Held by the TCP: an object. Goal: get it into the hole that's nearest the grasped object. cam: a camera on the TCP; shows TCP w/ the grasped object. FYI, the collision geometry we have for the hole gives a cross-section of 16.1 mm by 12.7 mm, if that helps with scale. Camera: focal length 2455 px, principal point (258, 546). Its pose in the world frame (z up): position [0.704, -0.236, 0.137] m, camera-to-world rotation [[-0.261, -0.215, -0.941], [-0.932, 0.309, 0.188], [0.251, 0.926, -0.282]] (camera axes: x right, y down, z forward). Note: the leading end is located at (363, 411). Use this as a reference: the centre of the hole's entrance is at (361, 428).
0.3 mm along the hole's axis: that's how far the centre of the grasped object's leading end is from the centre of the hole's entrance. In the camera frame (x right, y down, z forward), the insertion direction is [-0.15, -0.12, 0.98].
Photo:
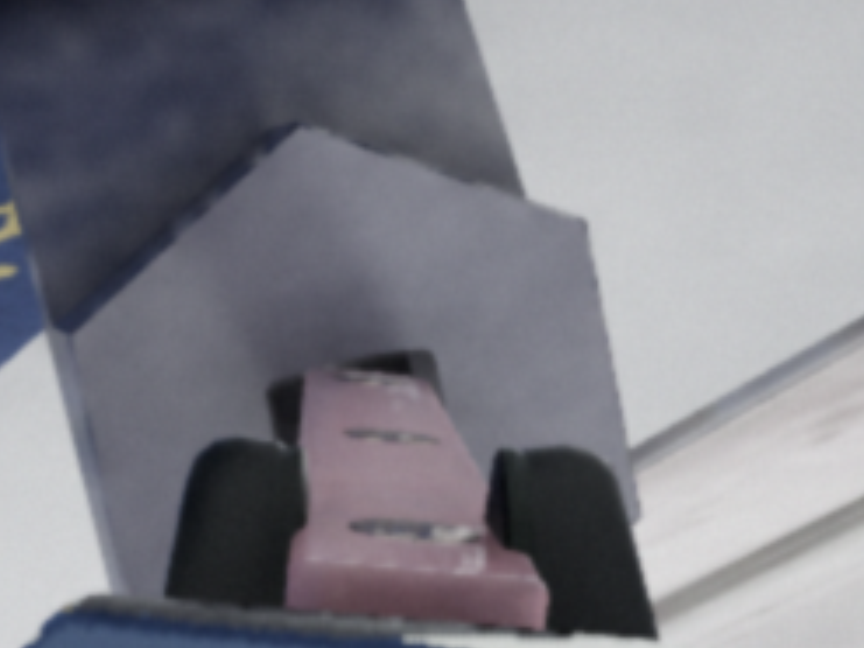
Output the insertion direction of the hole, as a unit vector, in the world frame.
[-0.86, 0.28, -0.42]
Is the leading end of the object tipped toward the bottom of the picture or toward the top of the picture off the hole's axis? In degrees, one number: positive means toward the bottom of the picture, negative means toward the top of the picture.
-1
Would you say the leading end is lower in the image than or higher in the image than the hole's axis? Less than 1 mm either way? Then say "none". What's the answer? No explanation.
higher
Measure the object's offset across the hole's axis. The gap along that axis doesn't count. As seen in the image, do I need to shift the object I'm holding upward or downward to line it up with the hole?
downward
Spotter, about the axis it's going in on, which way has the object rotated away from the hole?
Clockwise
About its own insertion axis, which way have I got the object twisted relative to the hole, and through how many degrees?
Clockwise, through 17 degrees.
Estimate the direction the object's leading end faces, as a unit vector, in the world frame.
[-0.91, 0.12, -0.41]
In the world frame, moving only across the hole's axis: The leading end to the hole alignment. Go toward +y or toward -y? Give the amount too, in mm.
0.7 mm +y
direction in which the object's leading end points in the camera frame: [0.02, -0.14, 0.99]
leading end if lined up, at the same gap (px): (362, 428)
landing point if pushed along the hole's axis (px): (363, 411)
